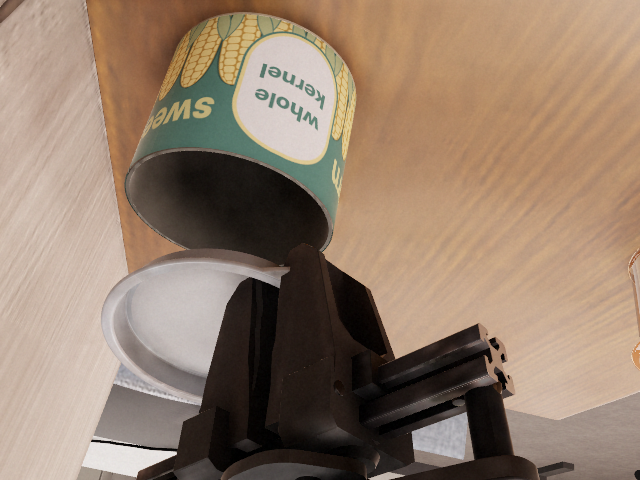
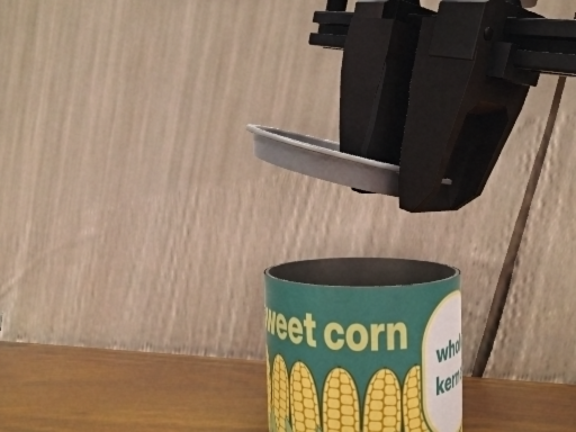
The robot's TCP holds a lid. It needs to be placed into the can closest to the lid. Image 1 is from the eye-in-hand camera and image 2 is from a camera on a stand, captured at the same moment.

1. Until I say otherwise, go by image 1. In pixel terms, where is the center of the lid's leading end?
[226, 320]
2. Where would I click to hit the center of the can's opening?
[229, 215]
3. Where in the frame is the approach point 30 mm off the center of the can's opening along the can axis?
[204, 303]
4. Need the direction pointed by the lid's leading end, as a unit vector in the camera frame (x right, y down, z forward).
[0.07, -0.69, 0.72]
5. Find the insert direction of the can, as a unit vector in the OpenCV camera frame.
[0.16, -0.85, 0.49]
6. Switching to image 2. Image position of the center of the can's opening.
[360, 270]
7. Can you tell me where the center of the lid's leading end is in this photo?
[341, 175]
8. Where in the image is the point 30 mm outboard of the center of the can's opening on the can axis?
[358, 181]
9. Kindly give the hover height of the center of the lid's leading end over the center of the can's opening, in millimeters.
32.2
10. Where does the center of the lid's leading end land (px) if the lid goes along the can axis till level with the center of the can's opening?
[344, 274]
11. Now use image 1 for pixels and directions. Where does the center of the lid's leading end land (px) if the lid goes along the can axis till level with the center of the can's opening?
[251, 226]
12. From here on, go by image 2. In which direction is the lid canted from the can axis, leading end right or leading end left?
Left
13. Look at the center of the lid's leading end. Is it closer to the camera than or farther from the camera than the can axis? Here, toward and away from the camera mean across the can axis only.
Closer
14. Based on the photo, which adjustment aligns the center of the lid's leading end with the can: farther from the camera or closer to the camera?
Farther
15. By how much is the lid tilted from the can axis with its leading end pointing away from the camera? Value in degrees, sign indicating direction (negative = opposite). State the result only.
5
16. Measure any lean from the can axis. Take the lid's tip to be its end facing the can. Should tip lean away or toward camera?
toward
